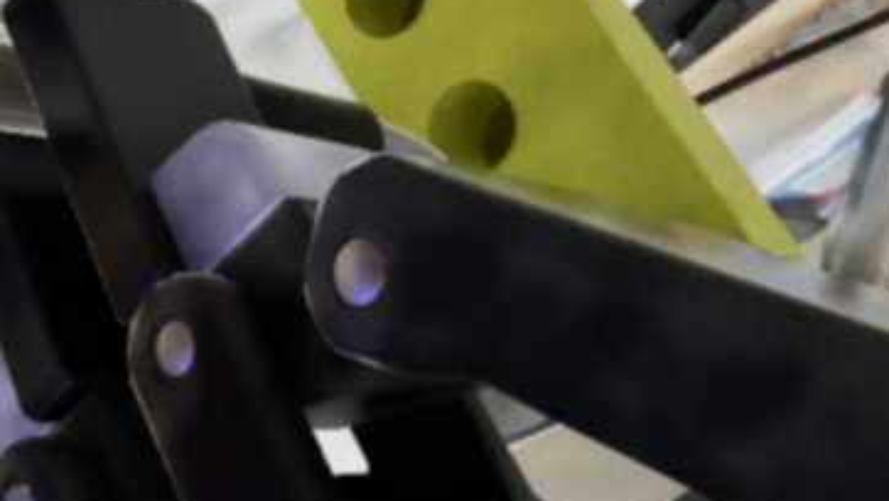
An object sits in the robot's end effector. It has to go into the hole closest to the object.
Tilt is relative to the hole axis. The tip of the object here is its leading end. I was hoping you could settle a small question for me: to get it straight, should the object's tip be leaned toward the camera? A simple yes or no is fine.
No

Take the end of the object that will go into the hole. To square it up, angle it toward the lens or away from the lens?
Away from the lens

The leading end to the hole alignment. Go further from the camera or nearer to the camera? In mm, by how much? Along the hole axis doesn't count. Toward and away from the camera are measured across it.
2.3 mm nearer

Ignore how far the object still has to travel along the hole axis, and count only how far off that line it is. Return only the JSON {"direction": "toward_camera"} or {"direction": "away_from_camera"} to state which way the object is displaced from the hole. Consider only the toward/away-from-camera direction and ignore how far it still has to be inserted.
{"direction": "away_from_camera"}
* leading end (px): (438, 167)
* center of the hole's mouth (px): (471, 127)
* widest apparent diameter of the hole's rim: 98 px
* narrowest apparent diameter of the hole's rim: 87 px
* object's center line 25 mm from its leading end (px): (307, 140)
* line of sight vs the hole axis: 26°
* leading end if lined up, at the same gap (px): (464, 125)
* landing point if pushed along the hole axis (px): (445, 169)
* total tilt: 12°
